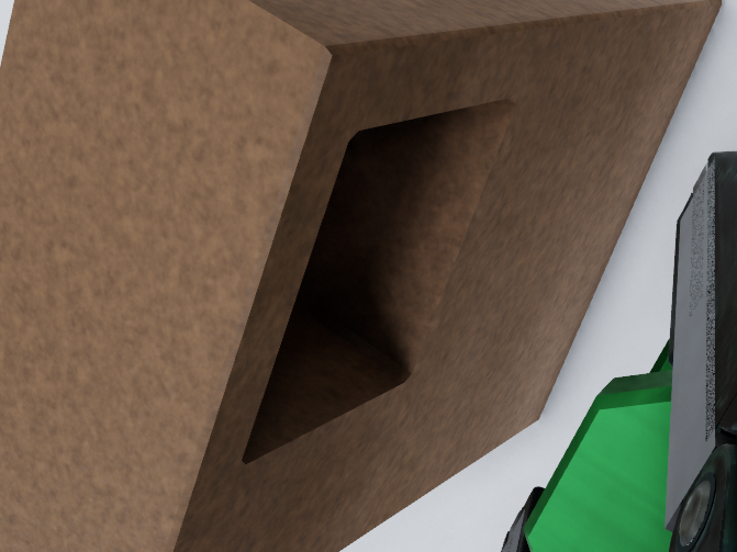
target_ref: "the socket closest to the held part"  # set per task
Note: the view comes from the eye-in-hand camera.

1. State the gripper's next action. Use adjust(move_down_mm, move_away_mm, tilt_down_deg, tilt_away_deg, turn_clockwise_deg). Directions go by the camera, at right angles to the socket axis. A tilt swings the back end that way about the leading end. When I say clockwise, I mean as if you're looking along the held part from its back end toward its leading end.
adjust(2.1, 1.7, -1, -7, 4)
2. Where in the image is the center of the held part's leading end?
[618, 401]
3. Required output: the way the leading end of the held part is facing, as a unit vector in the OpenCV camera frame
[-0.81, -0.53, 0.24]
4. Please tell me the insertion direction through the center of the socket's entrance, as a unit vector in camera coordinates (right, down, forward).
[-0.80, -0.48, 0.35]
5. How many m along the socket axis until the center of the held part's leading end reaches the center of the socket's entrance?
0.0245 m
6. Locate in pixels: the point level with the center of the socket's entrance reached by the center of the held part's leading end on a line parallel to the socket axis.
[391, 250]
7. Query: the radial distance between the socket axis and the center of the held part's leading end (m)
0.0027 m
